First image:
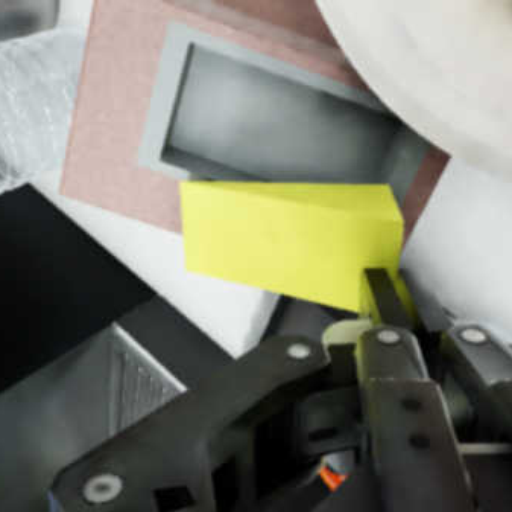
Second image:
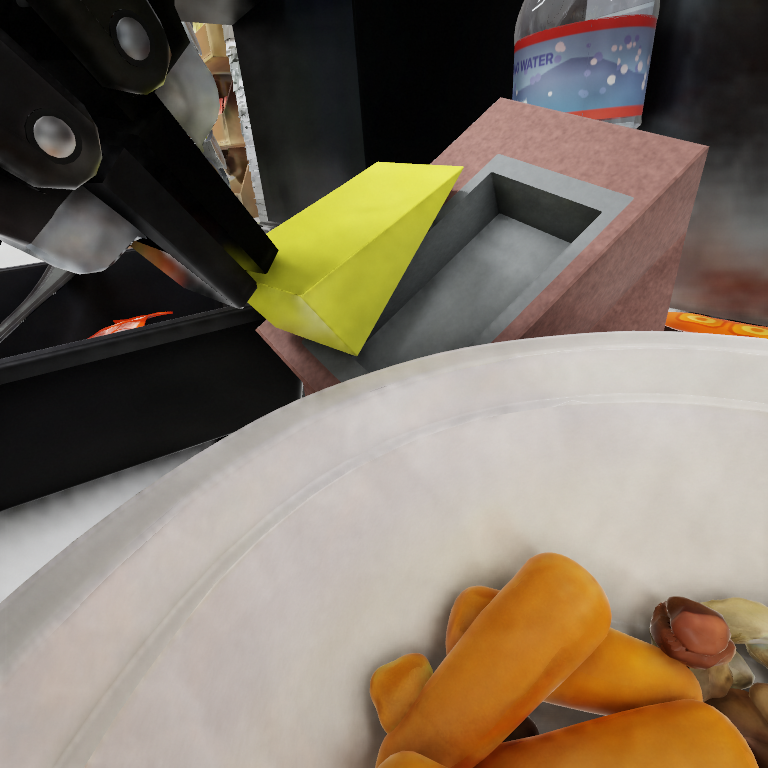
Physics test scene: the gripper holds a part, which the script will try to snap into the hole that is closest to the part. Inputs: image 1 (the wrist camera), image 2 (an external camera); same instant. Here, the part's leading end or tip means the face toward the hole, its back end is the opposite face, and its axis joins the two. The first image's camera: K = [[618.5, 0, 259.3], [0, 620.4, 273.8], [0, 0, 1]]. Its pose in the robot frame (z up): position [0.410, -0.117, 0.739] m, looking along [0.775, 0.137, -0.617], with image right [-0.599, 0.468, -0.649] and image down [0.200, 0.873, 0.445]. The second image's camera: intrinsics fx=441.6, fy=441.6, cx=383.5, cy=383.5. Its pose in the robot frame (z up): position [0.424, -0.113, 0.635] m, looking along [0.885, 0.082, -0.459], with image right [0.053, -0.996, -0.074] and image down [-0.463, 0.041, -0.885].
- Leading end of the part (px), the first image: [283, 229]
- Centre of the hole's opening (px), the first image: [283, 143]
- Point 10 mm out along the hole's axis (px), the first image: [281, 154]
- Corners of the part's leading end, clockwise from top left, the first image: [180, 180], [389, 184], [378, 274], [184, 270]
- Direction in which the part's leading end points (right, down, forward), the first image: [0.02, -0.48, 0.87]
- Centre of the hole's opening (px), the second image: [453, 276]
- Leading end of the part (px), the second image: [368, 248]
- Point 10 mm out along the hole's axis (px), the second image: [444, 248]
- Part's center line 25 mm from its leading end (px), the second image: [324, 177]
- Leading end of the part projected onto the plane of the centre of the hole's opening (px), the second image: [376, 263]
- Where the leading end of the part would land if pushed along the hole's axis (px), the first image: [283, 221]
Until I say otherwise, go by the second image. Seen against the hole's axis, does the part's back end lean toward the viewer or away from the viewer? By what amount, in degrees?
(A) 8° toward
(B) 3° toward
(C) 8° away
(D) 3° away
B
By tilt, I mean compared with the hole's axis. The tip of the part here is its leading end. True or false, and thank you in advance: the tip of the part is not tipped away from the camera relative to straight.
False
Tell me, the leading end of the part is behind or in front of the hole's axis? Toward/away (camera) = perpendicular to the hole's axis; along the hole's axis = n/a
Behind
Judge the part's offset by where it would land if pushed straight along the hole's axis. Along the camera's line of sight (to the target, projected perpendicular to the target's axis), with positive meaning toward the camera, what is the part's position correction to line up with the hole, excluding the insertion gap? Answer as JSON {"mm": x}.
{"mm": 18}
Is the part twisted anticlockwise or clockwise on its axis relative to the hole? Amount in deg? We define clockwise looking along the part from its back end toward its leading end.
Anticlockwise, 18°
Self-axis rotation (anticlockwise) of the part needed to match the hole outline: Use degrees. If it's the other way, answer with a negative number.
-18
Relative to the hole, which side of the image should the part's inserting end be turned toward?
Left
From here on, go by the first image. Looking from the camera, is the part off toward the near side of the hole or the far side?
Far side
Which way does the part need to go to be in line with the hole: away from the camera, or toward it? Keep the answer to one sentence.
It needs to go toward the camera.
